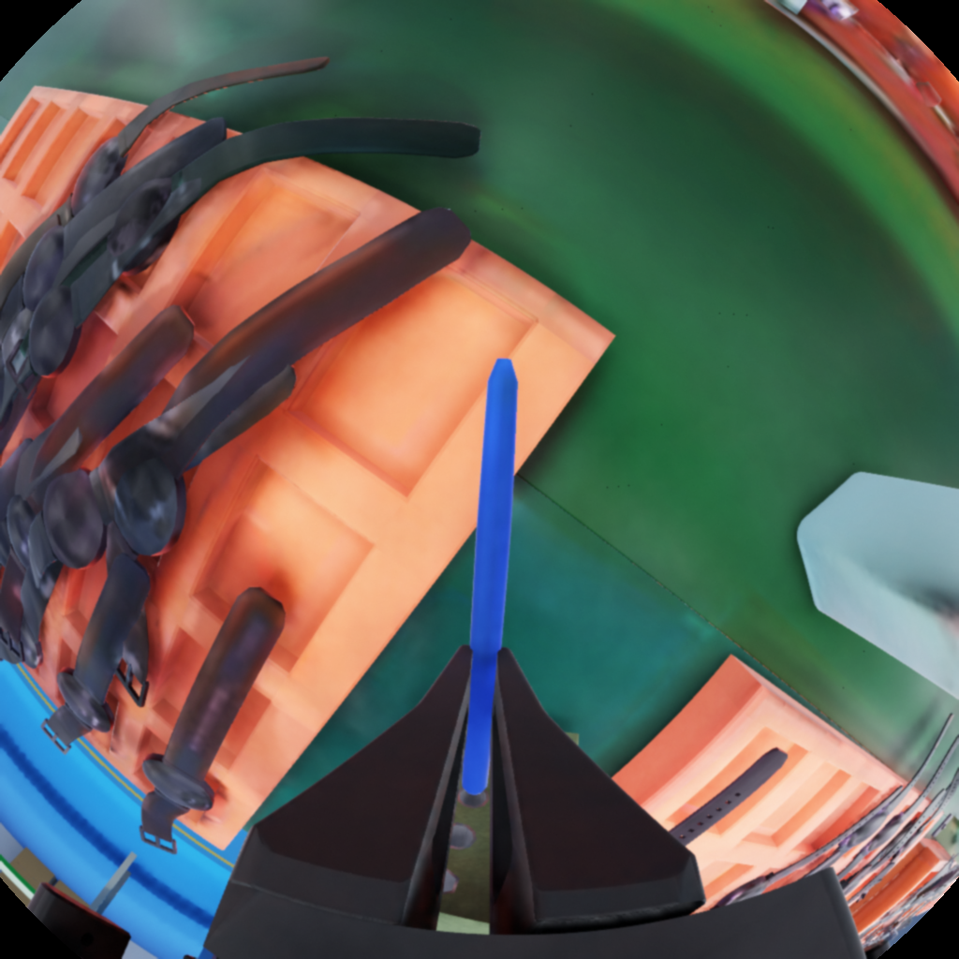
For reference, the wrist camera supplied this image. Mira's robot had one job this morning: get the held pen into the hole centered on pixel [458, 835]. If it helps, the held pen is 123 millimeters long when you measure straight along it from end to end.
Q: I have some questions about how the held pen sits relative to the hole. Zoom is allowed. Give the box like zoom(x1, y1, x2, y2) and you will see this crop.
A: zoom(390, 700, 560, 870)
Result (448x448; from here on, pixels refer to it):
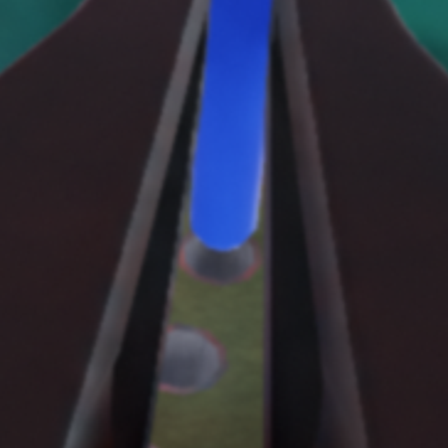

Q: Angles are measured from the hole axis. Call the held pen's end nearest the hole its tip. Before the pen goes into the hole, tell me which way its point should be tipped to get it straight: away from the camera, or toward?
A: Toward

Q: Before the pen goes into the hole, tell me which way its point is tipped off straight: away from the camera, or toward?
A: Away

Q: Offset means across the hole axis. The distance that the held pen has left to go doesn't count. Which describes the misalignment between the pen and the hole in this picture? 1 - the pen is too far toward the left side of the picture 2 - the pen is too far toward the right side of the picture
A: 2

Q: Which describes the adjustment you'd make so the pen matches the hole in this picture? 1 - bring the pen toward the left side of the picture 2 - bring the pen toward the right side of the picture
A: 1

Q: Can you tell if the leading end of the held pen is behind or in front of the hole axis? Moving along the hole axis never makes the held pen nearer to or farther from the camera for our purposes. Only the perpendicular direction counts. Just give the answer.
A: Behind

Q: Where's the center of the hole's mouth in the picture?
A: (180, 358)

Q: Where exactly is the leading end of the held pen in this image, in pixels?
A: (222, 234)

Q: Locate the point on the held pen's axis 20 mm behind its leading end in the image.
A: (231, 122)

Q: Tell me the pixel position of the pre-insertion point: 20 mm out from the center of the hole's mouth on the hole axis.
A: (189, 262)

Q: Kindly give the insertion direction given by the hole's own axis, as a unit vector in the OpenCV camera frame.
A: [-0.08, 0.99, 0.12]

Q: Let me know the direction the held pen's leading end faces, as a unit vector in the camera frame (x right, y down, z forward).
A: [-0.06, 0.99, 0.15]

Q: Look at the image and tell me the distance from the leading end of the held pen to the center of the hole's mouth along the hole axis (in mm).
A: 15.2

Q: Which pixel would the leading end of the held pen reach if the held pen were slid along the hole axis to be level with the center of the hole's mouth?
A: (213, 307)

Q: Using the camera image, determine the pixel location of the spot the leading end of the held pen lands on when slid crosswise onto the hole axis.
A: (186, 287)

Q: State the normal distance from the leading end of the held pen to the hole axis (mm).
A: 9.8
